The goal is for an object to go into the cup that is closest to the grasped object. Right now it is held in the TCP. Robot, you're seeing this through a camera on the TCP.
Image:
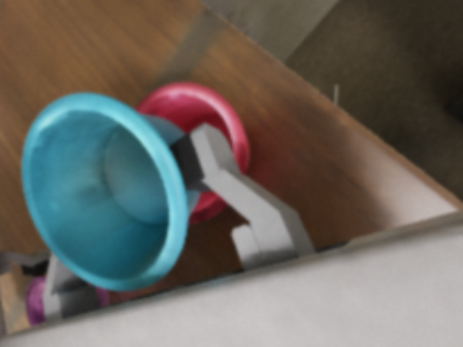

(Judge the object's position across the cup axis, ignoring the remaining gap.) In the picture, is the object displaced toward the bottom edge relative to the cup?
Yes

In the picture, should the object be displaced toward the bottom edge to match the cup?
No

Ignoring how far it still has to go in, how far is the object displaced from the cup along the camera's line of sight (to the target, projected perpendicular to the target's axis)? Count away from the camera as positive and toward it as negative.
+10.8 mm

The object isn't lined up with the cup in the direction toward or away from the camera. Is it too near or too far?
Too far

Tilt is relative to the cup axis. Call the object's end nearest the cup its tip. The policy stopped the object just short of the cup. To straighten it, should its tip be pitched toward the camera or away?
Its tip should be pitched toward the camera.

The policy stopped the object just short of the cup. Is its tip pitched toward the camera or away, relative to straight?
Its tip is pitched away from the camera.

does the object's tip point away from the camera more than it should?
yes

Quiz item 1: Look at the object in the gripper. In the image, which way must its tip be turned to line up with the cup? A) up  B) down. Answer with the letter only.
B

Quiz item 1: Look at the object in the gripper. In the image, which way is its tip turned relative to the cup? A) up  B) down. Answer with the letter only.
A
